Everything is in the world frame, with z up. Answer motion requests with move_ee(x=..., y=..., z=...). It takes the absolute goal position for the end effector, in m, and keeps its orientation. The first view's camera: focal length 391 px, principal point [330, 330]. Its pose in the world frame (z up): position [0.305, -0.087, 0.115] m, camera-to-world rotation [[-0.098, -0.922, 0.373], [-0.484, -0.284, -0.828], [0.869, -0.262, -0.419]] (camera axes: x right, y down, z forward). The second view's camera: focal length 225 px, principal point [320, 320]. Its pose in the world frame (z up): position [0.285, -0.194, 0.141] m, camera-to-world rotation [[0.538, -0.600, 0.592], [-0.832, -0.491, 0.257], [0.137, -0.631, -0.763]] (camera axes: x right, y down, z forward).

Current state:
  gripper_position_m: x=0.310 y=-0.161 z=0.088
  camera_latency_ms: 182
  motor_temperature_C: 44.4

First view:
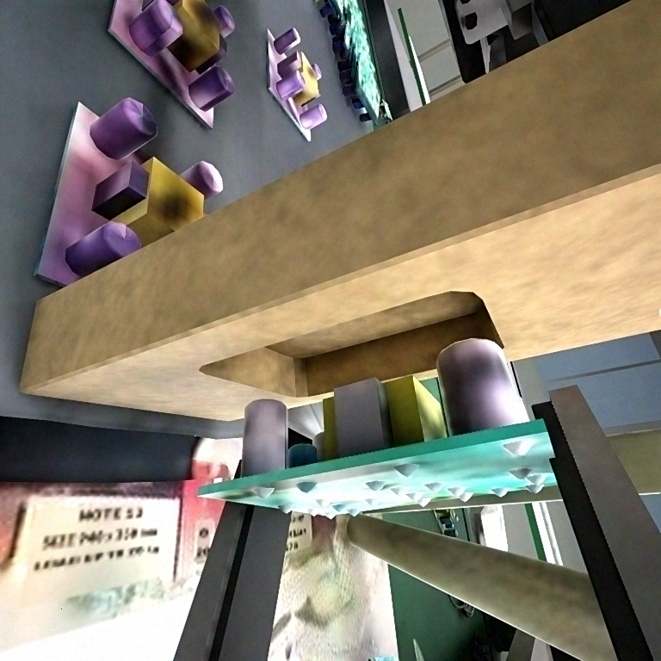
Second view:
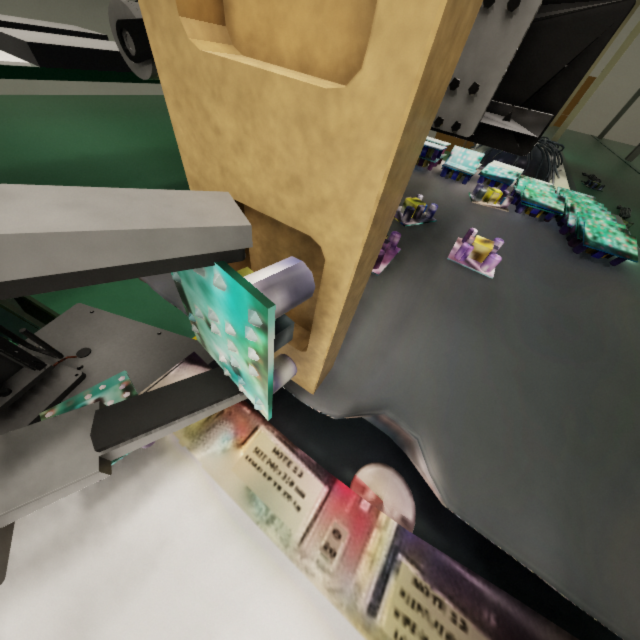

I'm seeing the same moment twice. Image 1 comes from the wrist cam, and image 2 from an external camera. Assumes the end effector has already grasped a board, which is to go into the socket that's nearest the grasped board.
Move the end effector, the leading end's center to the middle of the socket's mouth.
move_ee(x=0.318, y=-0.155, z=0.086)
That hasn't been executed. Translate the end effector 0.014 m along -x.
move_ee(x=0.296, y=-0.161, z=0.088)
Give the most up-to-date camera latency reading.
182 ms
